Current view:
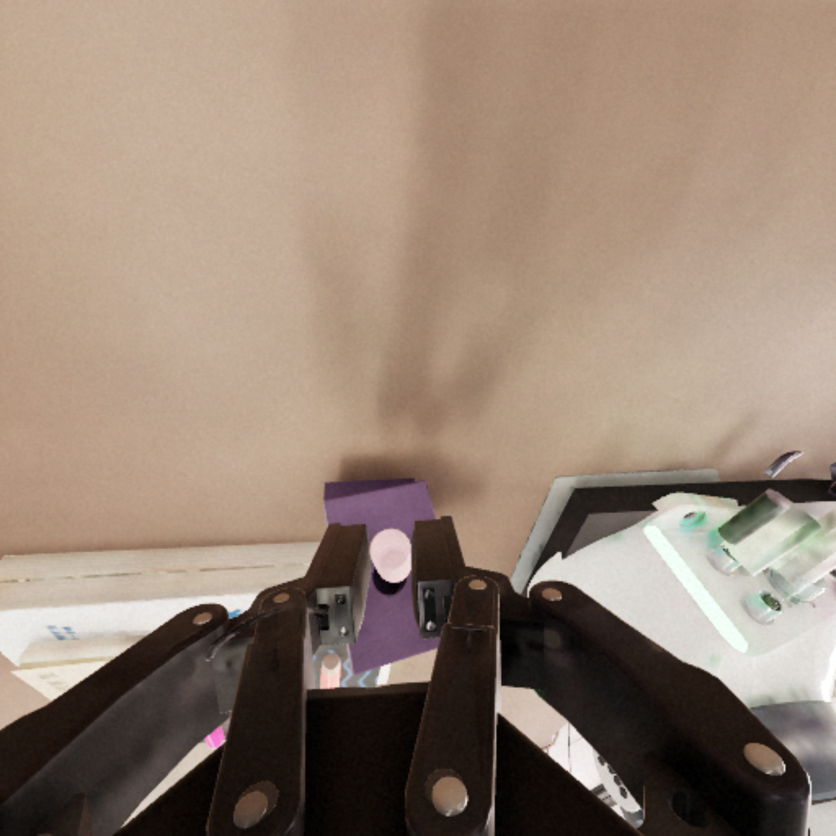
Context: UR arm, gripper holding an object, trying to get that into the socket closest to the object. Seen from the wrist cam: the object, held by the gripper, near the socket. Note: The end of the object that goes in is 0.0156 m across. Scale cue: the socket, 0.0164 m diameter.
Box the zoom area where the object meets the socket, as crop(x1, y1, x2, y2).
crop(290, 490, 460, 660)
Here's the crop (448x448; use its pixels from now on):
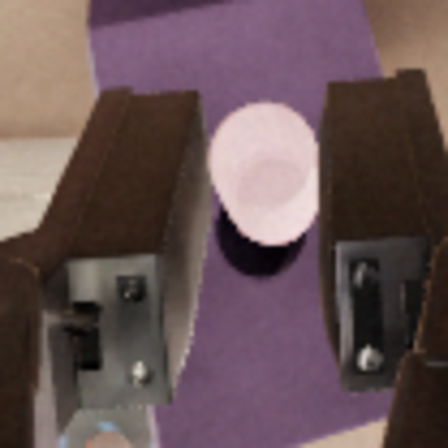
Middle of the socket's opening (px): [261, 229]
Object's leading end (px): [273, 195]
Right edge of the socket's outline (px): [305, 230]
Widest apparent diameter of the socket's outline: 96 px
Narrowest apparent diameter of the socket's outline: 89 px
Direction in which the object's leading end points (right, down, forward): [0.00, 0.48, 0.88]
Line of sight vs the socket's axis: 10.3 degrees
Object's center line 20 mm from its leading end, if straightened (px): [294, 177]
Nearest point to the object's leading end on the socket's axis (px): [279, 215]
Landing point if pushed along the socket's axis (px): [256, 210]
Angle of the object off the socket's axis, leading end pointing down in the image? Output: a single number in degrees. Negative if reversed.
1.7
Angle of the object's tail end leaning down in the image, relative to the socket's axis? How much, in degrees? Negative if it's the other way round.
-1.7
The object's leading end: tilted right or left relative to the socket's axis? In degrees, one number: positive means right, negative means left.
11.7
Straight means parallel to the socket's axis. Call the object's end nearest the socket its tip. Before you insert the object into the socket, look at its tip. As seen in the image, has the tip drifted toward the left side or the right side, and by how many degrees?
The right side, 11.7 degrees
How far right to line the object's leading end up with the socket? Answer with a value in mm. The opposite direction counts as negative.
1.0
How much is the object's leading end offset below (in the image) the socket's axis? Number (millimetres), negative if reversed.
-3.1
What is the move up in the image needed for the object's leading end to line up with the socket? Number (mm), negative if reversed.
-3.1
